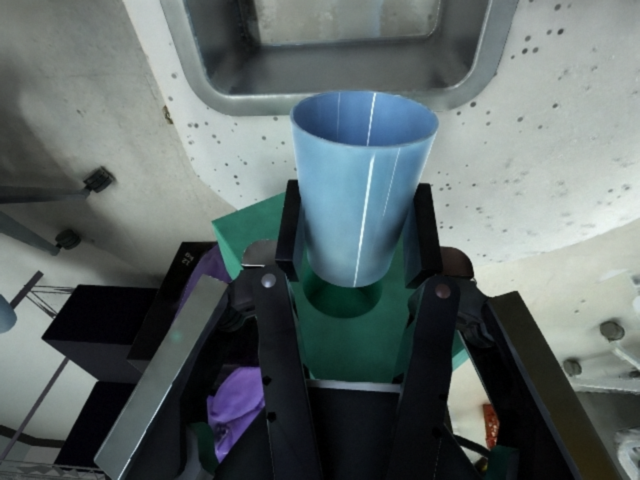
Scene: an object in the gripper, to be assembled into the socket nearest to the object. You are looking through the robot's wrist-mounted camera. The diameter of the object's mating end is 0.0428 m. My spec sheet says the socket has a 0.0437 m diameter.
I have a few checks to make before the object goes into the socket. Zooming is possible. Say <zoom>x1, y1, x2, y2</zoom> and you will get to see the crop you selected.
<zoom>190, 20, 580, 410</zoom>
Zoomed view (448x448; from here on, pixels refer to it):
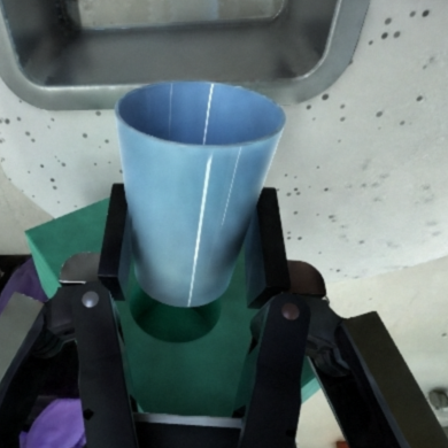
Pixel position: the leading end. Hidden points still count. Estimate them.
(182, 272)
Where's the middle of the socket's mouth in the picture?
(175, 301)
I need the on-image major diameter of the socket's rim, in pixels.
92 px
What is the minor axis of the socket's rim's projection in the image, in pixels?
75 px
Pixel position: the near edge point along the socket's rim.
(170, 342)
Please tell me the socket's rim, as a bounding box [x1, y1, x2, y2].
[129, 267, 221, 342]
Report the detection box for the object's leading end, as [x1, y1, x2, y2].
[135, 241, 230, 308]
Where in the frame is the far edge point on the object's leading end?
(185, 241)
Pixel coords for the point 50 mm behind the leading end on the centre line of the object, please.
(193, 158)
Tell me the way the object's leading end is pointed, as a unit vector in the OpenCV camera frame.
[-0.01, 0.75, 0.67]
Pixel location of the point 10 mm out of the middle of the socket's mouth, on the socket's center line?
(176, 288)
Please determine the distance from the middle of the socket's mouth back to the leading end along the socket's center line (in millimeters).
31 mm
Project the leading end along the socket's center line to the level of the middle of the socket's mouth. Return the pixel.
(177, 315)
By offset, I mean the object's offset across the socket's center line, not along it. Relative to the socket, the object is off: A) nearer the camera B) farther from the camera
A
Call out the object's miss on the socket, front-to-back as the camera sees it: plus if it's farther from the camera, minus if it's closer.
-7 mm
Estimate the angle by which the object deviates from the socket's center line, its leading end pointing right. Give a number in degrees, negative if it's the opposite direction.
1
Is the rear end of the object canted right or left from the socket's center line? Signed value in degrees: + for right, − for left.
-1
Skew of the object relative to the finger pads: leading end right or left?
Left
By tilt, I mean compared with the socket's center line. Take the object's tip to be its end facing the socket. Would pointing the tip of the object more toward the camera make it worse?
Yes
